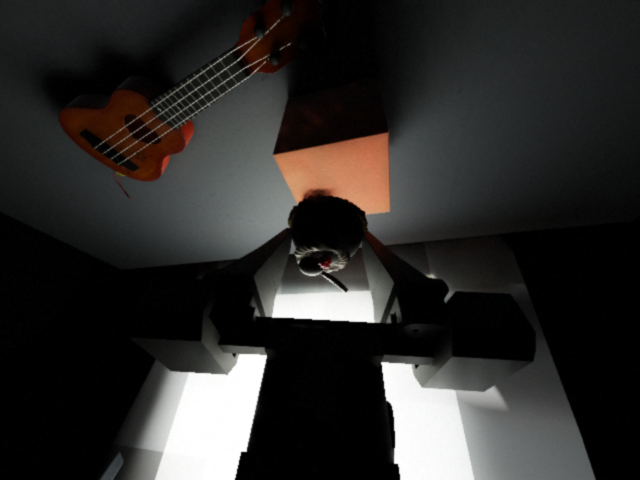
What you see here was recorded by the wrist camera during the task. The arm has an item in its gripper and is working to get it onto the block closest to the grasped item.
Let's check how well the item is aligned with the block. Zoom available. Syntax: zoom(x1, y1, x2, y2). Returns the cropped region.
zoom(150, 0, 520, 370)
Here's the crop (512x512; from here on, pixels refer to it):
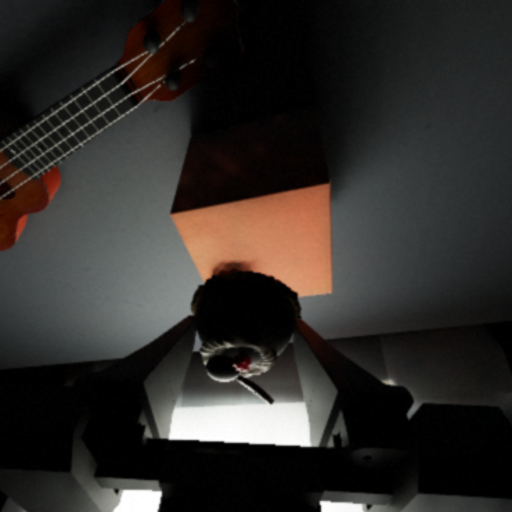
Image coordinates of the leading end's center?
(246, 307)
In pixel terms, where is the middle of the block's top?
(260, 258)
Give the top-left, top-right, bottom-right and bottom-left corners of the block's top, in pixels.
(168, 213), (331, 181), (333, 293), (215, 307)
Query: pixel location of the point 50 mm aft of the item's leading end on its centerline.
(240, 384)
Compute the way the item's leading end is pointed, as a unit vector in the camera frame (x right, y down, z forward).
[0.08, -0.83, 0.56]
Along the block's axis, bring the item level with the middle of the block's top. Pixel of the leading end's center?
(249, 241)
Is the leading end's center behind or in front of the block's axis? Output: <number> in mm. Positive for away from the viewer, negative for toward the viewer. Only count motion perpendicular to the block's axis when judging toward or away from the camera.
-15.4
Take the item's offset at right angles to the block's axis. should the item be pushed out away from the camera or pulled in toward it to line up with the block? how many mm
pushed out away from the camera, 15.4 mm
